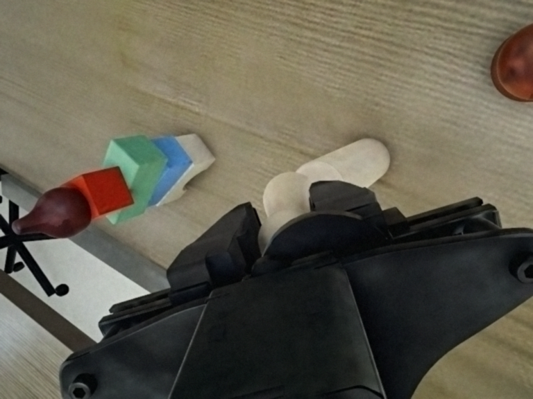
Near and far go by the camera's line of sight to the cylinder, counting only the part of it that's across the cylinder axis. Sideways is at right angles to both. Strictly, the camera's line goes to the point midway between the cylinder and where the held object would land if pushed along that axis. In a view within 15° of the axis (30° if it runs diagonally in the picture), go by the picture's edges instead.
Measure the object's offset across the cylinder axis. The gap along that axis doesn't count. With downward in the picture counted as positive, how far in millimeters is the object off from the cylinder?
-2.7 mm
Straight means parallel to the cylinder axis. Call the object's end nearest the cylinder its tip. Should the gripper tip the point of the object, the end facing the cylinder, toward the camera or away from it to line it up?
Toward the camera
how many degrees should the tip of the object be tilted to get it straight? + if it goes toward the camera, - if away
+23°
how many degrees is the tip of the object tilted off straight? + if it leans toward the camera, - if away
-23°
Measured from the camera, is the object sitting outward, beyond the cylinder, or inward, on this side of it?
Inward
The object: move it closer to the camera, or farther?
Farther
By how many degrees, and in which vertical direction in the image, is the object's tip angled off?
14° up
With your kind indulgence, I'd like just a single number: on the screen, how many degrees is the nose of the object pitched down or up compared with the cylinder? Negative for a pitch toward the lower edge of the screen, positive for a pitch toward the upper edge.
+14°
